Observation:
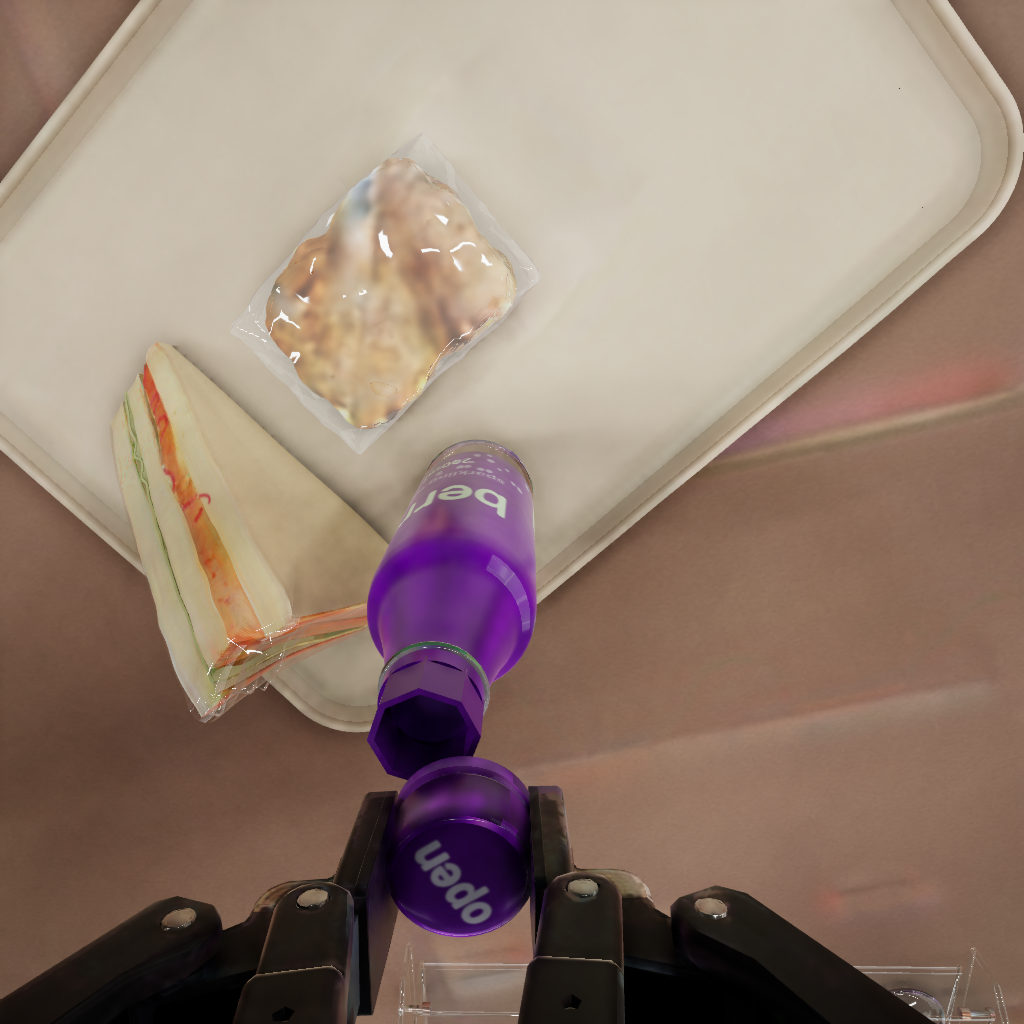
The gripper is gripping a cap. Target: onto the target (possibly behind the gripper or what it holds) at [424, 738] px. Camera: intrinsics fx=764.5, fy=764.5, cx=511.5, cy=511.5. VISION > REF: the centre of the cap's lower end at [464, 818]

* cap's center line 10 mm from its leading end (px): [461, 852]
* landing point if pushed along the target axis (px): [467, 792]
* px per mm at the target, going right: 4.7
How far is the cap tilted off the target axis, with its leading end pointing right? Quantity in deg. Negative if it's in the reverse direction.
-1
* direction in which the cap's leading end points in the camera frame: [-0.01, -0.26, 0.96]
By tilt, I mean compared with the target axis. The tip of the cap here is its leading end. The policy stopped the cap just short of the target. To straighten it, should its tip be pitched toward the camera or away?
Its tip should be pitched toward the camera.
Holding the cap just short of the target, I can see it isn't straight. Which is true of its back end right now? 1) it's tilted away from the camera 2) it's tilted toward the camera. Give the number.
2
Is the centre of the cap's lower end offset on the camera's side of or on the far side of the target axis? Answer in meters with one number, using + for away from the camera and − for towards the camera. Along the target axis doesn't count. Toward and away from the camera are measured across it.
0.0117
